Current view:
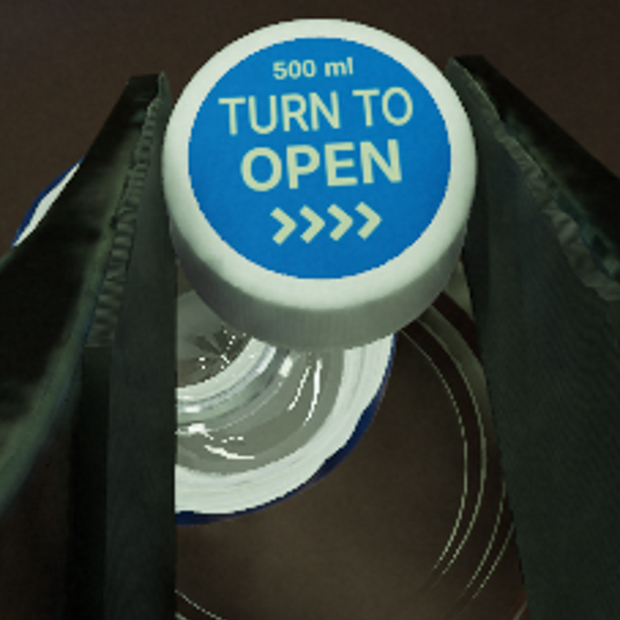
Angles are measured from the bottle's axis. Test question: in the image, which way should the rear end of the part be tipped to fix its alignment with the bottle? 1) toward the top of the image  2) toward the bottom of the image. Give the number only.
2
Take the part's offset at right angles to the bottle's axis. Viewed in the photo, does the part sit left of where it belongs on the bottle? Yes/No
No
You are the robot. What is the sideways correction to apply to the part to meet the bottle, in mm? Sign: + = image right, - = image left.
-17 mm
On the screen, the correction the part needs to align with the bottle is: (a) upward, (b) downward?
(b) downward
